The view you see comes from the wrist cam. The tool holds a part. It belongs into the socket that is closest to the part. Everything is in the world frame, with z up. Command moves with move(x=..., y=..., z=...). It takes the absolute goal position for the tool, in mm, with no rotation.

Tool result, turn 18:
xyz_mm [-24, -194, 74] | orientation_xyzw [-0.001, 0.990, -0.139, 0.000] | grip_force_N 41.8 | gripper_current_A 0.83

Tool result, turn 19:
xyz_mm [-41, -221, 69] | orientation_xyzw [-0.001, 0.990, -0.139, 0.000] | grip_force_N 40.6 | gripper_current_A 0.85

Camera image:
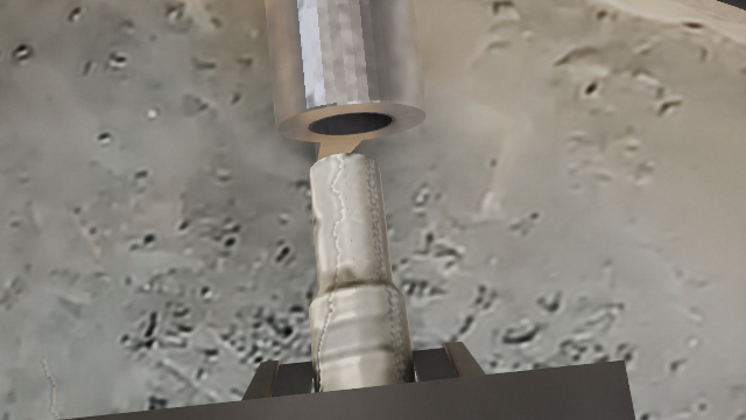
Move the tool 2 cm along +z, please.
move(x=-41, y=-221, z=89)
